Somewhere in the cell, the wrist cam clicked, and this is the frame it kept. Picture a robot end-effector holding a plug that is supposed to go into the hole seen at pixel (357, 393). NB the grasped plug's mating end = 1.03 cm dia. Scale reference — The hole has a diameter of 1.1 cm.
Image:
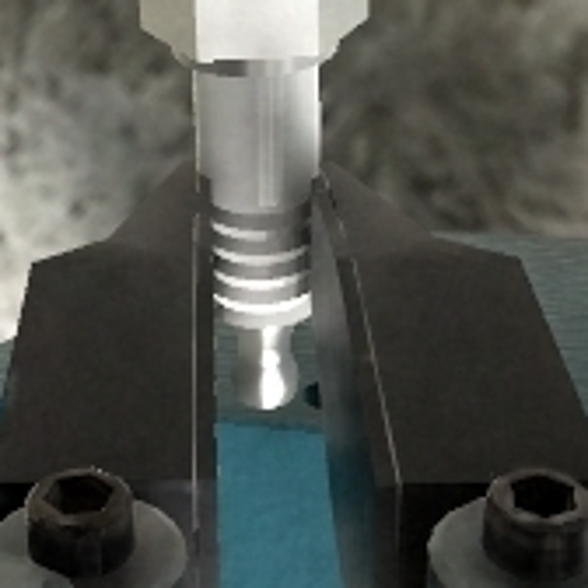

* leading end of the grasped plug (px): (265, 391)
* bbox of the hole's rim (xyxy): [300, 376, 414, 412]
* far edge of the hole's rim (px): (355, 376)
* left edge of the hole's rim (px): (300, 395)
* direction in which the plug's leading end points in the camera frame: [0.06, 0.88, 0.47]
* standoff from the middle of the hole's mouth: 3.2 mm
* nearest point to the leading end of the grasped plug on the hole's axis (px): (356, 362)
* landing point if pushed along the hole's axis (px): (266, 423)
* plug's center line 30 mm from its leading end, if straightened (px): (251, 67)
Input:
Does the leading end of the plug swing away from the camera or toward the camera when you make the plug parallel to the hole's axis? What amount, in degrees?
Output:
toward, 15.3°
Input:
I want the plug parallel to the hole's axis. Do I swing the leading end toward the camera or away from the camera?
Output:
toward
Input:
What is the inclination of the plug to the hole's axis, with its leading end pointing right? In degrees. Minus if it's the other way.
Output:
-1.1
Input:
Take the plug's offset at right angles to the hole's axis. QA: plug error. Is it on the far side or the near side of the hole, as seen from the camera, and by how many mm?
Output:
Near side, 7.8 mm
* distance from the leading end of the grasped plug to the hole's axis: 11.7 mm
